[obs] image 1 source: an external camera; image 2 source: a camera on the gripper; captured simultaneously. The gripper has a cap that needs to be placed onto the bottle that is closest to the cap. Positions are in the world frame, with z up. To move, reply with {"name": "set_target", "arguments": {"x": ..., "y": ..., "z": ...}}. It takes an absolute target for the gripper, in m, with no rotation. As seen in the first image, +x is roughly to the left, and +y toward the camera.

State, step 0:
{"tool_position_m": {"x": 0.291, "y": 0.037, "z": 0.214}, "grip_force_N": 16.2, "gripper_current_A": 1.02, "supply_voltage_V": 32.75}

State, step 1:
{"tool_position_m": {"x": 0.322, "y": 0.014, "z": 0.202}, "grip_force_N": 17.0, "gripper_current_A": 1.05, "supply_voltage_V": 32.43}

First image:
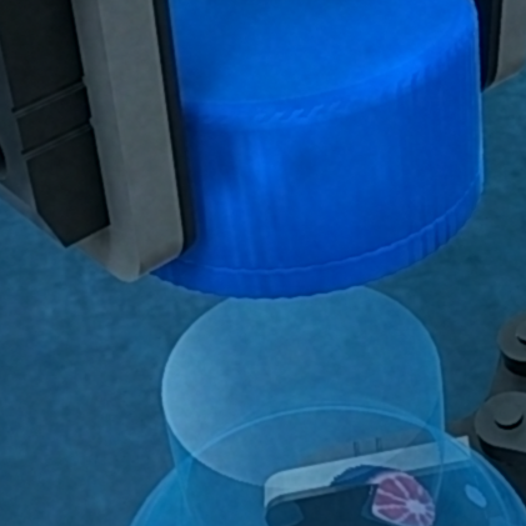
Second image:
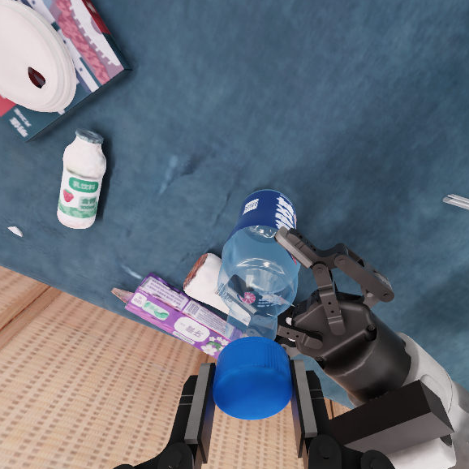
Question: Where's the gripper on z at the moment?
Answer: 0.202
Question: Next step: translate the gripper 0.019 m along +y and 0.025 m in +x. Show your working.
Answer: Now at {"x": 0.322, "y": 0.014, "z": 0.202}
Move by {"x": 0.025, "y": 0.019, "z": 0.000}
x: 0.322 + 0.025 = 0.347
y: 0.014 + 0.019 = 0.033
z: 0.202 + 0.000 = 0.202
=> {"name": "set_target", "arguments": {"x": 0.347, "y": 0.033, "z": 0.202}}
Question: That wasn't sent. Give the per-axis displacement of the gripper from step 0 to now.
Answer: {"x": 0.031, "y": -0.023, "z": -0.012}
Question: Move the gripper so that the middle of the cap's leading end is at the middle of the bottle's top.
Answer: {"name": "set_target", "arguments": {"x": 0.323, "y": 0.019, "z": 0.178}}
